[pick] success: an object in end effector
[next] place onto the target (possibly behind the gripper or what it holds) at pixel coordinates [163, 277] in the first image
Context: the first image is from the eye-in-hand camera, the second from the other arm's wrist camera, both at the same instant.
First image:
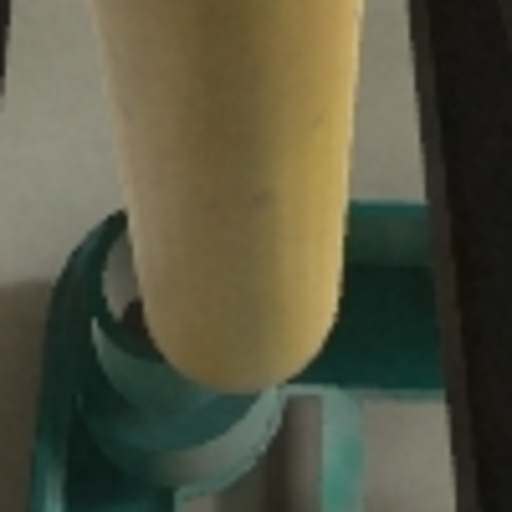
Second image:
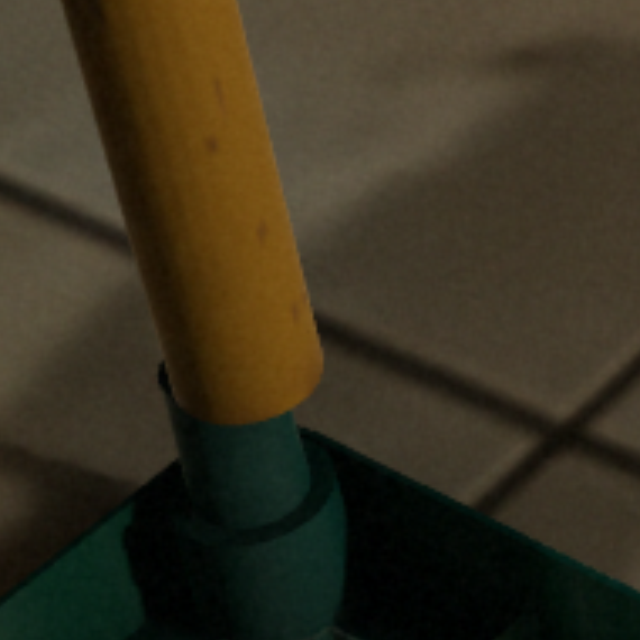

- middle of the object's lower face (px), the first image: (240, 283)
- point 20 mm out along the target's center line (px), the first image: (154, 222)
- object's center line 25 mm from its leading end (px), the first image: (236, 211)
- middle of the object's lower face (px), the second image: (248, 375)
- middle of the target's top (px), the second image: (216, 365)
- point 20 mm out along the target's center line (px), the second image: (183, 246)
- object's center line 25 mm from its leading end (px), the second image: (208, 222)
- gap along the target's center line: 3 mm
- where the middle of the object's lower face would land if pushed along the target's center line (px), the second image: (252, 390)
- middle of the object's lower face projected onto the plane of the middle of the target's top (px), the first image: (240, 290)
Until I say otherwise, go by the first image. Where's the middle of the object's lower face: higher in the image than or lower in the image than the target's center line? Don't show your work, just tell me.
lower
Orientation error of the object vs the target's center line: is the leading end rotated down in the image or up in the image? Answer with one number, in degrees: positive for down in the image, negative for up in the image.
0
